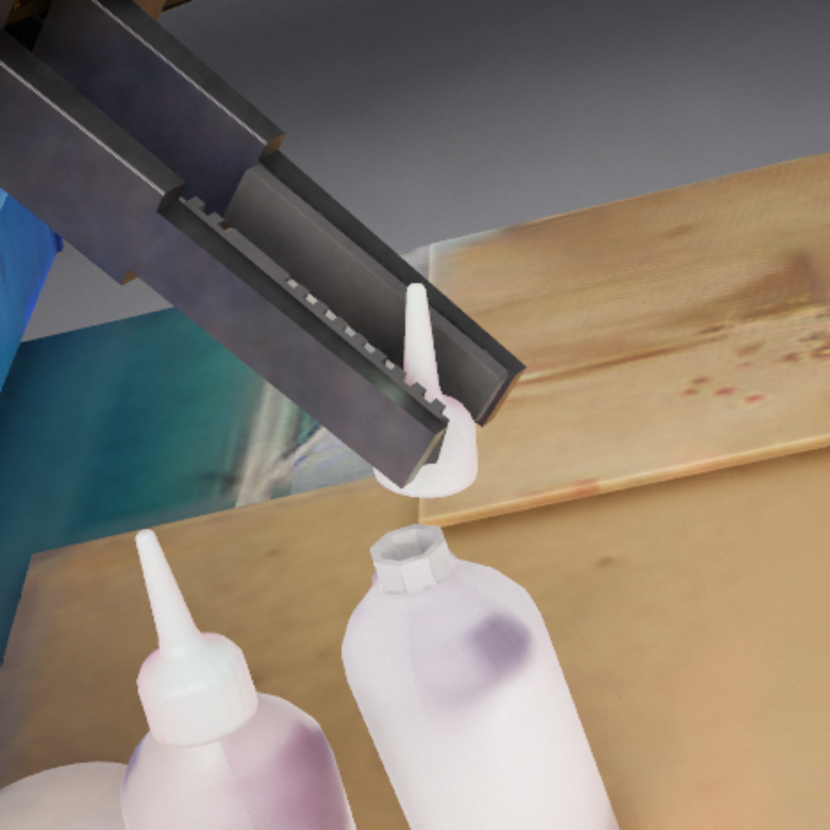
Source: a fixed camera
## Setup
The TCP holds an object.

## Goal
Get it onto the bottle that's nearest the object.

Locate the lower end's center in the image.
(426, 474)
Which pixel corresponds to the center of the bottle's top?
(407, 544)
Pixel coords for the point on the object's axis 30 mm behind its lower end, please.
(419, 312)
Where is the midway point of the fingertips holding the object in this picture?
(460, 422)
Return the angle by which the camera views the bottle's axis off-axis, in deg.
62 degrees
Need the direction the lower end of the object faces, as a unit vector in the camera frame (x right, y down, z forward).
[0.03, 0.83, 0.56]
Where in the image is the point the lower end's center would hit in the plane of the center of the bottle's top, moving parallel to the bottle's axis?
(439, 520)
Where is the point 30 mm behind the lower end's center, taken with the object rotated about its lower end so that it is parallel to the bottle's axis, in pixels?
(379, 306)
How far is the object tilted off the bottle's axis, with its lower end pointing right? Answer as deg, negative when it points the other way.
-11
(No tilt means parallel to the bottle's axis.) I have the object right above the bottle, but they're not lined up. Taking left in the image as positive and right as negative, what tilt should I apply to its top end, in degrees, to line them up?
11°
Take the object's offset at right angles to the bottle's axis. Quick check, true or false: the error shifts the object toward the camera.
False
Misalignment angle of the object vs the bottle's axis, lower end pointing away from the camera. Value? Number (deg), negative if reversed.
9
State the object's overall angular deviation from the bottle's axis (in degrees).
14 degrees
